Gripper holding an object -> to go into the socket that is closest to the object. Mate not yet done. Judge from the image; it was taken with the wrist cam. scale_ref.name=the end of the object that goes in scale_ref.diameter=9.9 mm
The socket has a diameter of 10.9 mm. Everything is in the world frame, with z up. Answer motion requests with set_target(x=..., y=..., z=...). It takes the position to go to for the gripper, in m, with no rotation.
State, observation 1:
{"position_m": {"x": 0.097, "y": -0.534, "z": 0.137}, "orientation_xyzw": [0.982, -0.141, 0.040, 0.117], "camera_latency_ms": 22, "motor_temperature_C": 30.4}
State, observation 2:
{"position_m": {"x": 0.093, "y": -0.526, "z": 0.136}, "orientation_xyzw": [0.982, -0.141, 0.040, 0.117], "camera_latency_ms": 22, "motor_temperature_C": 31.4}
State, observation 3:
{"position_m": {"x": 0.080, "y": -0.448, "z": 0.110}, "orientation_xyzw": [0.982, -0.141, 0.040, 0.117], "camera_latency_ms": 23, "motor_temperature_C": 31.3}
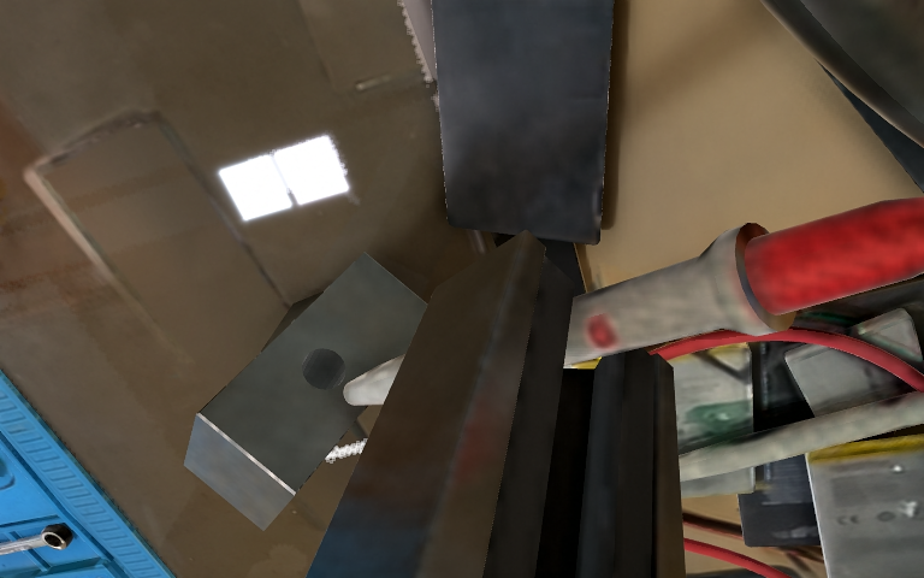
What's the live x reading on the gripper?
0.080

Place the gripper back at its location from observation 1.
set_target(x=0.097, y=-0.534, z=0.137)
